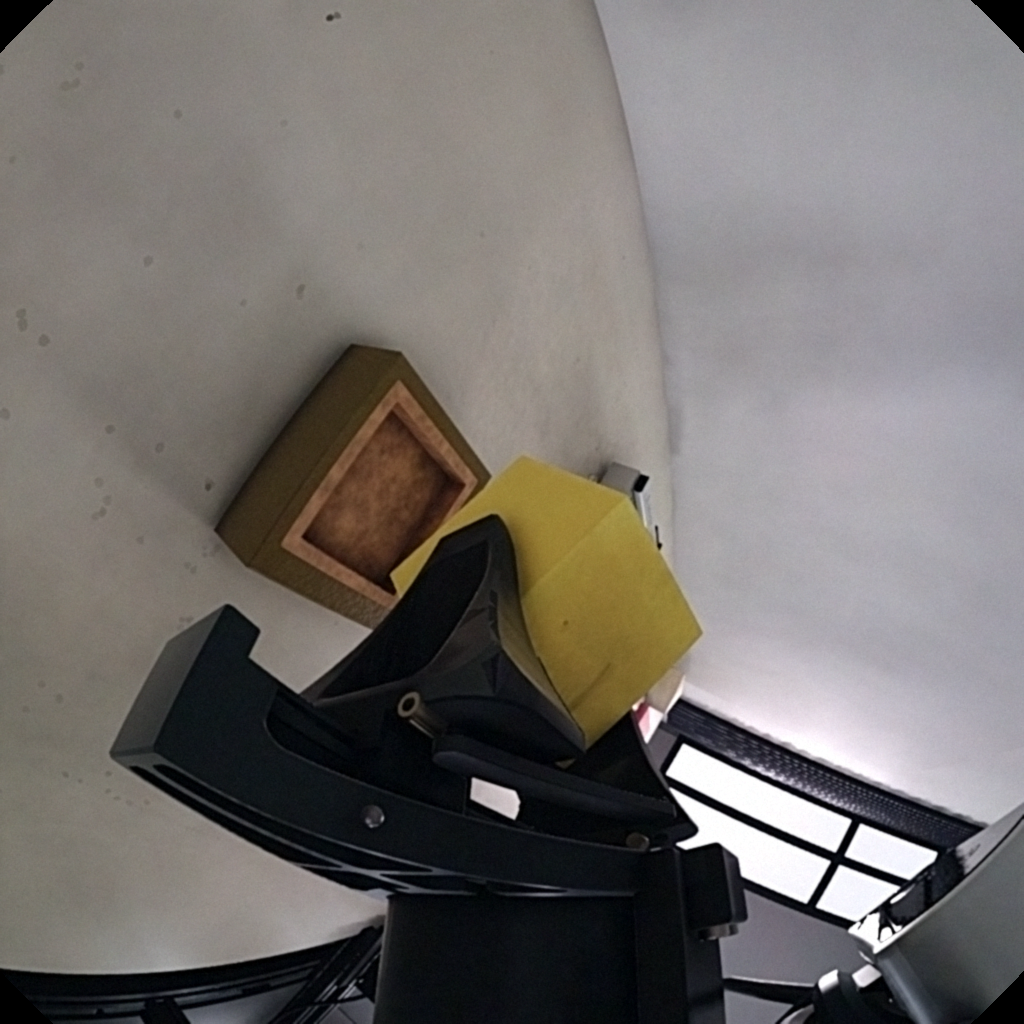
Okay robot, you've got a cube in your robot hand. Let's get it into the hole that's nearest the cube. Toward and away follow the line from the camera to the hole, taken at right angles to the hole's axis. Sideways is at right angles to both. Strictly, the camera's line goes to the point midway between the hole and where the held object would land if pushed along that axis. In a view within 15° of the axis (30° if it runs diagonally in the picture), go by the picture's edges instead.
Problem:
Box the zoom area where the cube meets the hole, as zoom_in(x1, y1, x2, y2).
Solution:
zoom_in(110, 200, 690, 780)
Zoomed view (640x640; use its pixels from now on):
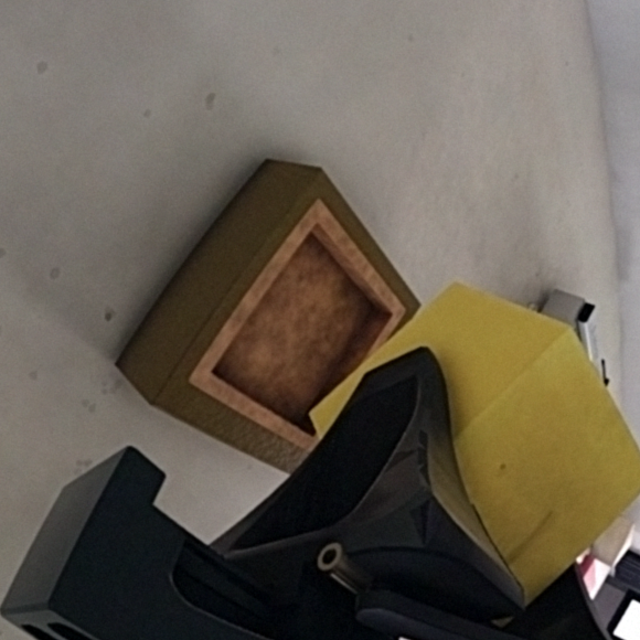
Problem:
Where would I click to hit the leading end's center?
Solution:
[437, 409]
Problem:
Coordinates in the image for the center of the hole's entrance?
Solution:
[313, 339]
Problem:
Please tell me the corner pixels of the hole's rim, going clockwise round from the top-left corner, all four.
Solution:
[317, 221], [393, 314], [313, 437], [209, 373]
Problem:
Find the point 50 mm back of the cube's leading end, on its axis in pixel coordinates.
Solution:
[516, 485]
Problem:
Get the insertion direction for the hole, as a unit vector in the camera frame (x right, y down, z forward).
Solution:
[-0.78, -0.34, 0.52]
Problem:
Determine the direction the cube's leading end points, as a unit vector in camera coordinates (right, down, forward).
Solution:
[-0.40, -0.27, 0.88]
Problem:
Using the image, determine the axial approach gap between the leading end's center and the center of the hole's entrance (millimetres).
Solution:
51.2 mm
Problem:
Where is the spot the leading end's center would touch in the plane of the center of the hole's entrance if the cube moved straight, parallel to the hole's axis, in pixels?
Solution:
[332, 354]
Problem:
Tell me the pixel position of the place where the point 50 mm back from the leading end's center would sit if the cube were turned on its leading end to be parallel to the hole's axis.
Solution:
[574, 478]
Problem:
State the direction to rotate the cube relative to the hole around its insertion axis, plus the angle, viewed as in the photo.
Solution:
counterclockwise, 7°
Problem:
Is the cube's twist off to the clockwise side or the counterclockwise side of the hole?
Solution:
clockwise
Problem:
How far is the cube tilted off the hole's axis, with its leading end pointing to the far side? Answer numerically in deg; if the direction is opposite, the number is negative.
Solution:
29
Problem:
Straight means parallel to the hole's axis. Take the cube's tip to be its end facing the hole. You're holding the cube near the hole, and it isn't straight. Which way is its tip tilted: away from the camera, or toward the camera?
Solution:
away
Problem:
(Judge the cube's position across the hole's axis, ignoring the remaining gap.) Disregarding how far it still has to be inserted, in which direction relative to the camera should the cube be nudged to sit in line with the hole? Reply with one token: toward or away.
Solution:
toward
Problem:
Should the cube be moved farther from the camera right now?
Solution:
No
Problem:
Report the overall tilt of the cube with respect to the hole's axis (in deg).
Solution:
31°
